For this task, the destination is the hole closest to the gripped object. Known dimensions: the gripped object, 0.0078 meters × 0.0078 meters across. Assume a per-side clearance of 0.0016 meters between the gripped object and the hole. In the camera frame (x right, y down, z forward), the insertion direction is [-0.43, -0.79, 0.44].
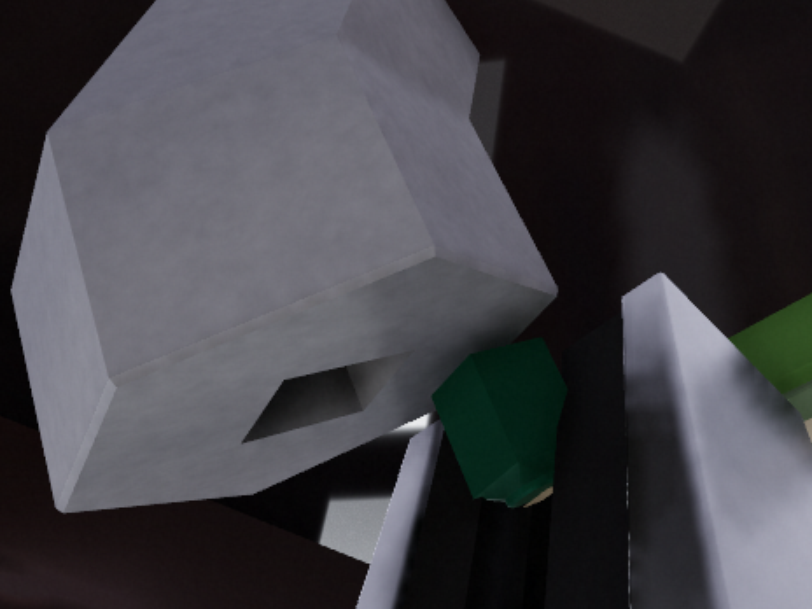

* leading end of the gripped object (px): (486, 366)
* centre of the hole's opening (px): (327, 397)
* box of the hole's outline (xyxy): [240, 350, 414, 444]
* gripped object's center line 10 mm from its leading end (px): (534, 473)
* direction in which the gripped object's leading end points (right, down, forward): [-0.42, -0.79, 0.44]
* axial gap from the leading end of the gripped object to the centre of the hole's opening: 1.2 mm
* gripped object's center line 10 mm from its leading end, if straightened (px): (535, 473)
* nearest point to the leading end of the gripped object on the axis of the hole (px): (332, 410)
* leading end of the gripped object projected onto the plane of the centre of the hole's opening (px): (480, 354)

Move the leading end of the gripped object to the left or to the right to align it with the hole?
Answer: left

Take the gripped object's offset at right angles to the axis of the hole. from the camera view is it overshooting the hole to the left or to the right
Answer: to the right

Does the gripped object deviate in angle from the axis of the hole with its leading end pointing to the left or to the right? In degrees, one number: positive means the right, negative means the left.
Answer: +0.5

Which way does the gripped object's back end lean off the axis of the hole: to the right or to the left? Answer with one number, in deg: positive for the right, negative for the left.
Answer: -0.5

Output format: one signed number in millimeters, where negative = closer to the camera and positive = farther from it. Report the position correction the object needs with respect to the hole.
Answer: -7.0

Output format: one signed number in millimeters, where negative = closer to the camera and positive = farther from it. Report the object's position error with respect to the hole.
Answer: 7.0

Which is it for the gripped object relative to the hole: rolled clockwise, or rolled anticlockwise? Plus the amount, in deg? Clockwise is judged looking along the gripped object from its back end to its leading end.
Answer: anticlockwise, 0.5 deg

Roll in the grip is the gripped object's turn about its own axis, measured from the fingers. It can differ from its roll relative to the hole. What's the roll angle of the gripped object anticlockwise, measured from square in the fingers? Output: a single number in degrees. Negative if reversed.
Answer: +21.4
